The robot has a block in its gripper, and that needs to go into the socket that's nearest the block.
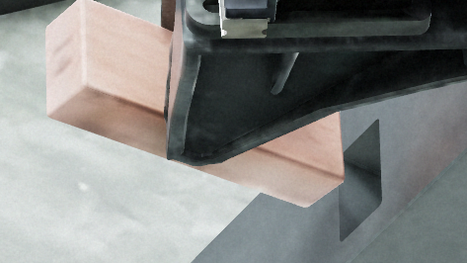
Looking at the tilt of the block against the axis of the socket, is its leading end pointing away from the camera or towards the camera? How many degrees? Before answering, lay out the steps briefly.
If it were straight, the block would be seen about 65° from end-on
It's seen about 57° from end-on
Its tail end leans 65 - 57 = 8° towards the camera, so its leading end points away from the camera
Answer: away, 8 deg

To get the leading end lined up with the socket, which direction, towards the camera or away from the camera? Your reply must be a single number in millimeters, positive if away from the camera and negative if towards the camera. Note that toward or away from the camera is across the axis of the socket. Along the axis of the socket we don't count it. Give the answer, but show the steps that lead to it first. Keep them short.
Leading end at [323, 151], socket at [359, 180]
Gap along the axis ≈ 13.1 mm
Pushed straight in, it lands at [368, 170]
Its miss has a component of 4.3 px towards the camera
Scale that way ≈ 1.82 px/mm
Offset = 4.3 / 1.82 = 2.4 mm
Answer: 2.4

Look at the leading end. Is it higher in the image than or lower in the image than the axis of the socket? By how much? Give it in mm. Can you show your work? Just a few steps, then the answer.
Leading end at [323, 151], socket at [359, 180]
Gap along the axis ≈ 13.1 mm
Pushed straight in, it lands at [368, 170]
Its miss has a component of 12.1 px up in the image
Scale that way ≈ 4.13 px/mm
Offset = 12.1 / 4.13 = 2.9 mm
Answer: higher, 2.9 mm

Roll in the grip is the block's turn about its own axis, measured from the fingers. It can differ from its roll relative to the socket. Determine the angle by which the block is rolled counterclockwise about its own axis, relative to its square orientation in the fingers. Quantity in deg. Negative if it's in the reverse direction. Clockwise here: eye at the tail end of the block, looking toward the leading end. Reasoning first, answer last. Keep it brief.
Across its leading end, its midline runs from [320, 107] to [326, 196]
Square in the fingers, that would run from [319, 107] to [327, 195]
So it's rolled about 2° clockwise
Answer: -2

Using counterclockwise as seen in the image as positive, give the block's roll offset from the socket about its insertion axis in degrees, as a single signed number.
-6

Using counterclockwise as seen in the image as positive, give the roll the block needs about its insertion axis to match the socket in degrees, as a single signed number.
6

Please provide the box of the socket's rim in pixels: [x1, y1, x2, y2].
[337, 117, 382, 243]

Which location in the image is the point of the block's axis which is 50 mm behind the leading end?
[154, 89]

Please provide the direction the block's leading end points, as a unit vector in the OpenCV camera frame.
[0.81, 0.31, 0.50]
